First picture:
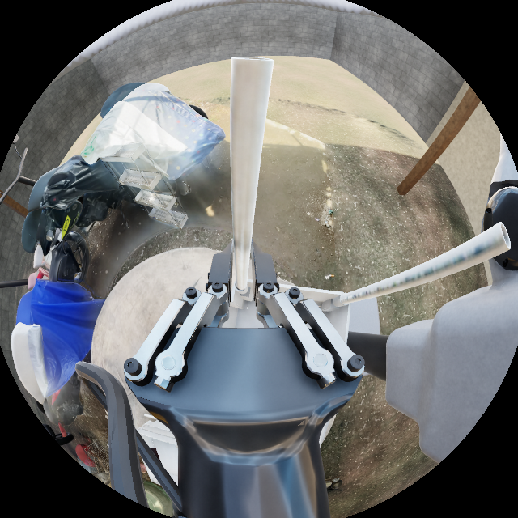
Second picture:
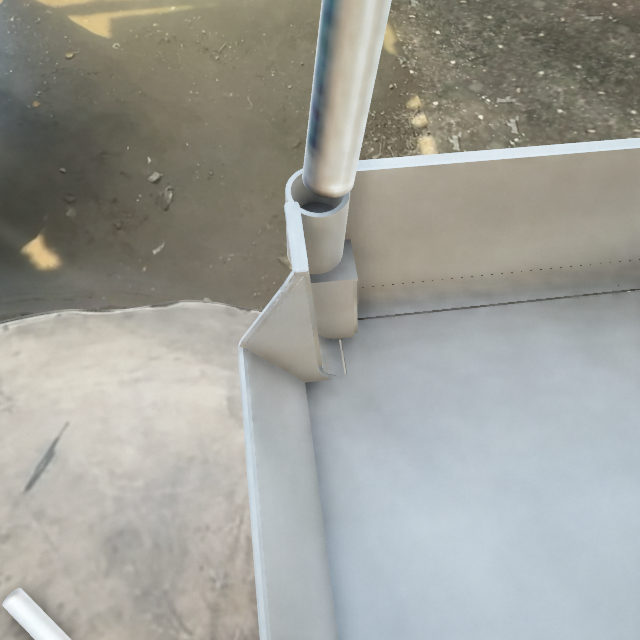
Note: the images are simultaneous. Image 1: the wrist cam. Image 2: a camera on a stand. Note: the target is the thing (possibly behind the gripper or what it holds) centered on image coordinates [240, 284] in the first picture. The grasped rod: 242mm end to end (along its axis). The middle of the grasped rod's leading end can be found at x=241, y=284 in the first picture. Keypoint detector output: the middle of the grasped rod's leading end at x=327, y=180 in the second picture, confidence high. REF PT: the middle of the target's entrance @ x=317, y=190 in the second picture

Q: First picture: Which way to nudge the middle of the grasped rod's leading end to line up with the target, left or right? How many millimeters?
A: 2.7 mm left
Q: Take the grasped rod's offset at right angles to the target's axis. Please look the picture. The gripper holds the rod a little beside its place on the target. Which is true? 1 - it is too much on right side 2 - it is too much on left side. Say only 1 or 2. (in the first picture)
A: 1
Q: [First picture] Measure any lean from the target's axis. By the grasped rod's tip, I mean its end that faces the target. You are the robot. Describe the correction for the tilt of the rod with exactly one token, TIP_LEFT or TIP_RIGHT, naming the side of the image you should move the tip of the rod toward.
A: TIP_RIGHT
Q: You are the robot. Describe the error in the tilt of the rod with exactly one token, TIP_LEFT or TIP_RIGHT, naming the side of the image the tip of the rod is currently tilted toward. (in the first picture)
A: TIP_LEFT
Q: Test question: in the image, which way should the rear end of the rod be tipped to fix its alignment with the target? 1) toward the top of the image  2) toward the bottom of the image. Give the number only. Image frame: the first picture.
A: 2
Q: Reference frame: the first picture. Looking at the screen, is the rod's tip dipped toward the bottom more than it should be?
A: Yes
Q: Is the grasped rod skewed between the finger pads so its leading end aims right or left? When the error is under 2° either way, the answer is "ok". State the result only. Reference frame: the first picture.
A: ok
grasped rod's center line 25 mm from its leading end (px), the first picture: x=241, y=278
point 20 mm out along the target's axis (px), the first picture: x=238, y=282
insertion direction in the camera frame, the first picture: [0.03, 0.30, 0.95]
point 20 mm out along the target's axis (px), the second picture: x=320, y=138
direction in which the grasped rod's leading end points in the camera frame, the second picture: [-0.11, 0.58, 0.81]
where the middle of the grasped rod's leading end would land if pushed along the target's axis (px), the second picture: x=327, y=190
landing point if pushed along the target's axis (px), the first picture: x=241, y=285
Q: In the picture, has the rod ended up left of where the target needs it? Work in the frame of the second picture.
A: No
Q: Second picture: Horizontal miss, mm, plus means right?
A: 2.7 mm
